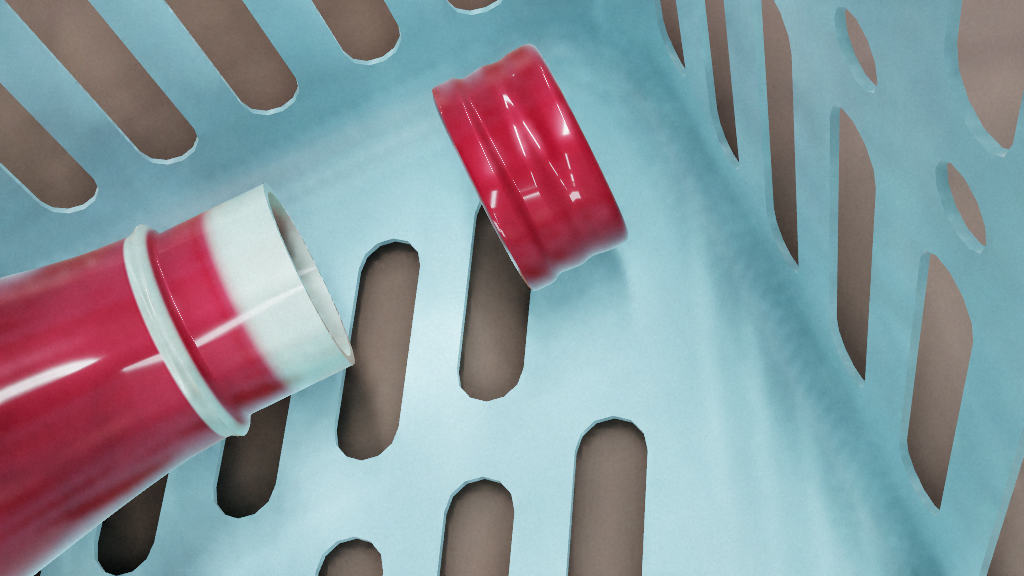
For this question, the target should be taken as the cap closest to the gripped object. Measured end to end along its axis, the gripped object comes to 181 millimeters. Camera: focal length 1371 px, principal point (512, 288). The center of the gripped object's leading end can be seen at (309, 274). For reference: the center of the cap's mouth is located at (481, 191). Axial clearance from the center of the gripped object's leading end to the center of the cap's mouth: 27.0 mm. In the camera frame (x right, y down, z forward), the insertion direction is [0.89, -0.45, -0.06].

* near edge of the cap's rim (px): (476, 194)
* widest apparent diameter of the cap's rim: 204 px
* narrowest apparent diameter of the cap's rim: 10 px
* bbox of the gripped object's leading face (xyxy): [263, 183, 354, 364]
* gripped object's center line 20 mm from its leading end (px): (182, 335)
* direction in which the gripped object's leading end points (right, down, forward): [0.90, -0.43, 0.02]
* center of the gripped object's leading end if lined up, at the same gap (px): (315, 276)
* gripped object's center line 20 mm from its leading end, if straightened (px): (186, 336)
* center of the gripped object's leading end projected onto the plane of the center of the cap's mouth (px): (478, 188)
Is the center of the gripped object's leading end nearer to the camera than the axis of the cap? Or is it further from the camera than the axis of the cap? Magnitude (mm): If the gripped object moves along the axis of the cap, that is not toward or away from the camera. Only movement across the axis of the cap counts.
Can't tell exactly from this view: probably between 15.0 mm nearer and 1.0 mm nearer. A closer look or another angle would help.
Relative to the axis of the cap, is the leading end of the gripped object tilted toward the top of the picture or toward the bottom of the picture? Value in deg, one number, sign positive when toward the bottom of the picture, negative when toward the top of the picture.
1.2
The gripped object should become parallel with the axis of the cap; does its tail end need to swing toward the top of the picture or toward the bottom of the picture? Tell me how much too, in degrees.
1.2 degrees down
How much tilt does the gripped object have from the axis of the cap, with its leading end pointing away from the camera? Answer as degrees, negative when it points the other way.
4.5
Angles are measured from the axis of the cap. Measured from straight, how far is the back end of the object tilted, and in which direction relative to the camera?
4.5°, toward the camera
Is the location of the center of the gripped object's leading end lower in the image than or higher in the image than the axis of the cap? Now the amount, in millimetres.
0.6 mm higher
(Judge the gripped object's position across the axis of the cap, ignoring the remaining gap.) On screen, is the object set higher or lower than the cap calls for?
higher
